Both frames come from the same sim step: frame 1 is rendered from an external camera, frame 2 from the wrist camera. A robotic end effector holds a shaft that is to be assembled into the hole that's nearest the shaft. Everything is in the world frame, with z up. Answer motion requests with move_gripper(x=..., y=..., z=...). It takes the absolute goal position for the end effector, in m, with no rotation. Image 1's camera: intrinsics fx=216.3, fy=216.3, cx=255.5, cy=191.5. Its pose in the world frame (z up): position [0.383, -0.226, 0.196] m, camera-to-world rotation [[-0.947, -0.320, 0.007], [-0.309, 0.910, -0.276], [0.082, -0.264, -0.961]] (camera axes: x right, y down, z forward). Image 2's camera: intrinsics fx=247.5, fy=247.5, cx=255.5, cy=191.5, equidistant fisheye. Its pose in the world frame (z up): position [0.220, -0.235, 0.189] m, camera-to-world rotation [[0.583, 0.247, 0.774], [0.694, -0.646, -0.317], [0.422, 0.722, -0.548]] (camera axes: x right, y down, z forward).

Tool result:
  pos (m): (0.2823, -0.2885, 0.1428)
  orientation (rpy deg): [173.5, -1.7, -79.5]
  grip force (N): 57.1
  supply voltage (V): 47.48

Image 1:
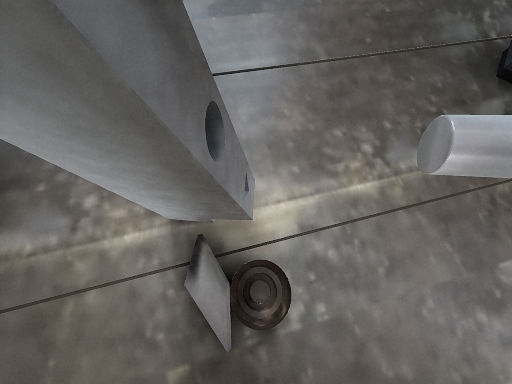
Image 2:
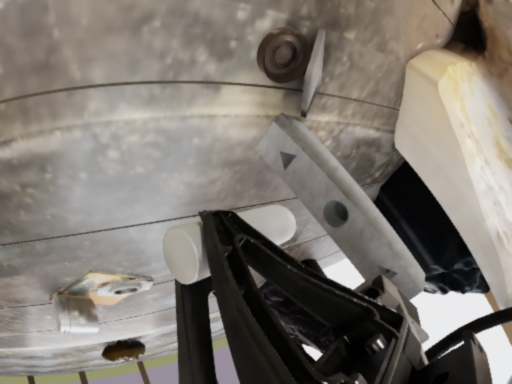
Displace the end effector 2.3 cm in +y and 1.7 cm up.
move_gripper(x=0.2823, y=-0.2655, z=0.1598)
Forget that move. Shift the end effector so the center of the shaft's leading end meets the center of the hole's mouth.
move_gripper(x=0.3536, y=-0.2720, z=0.1338)
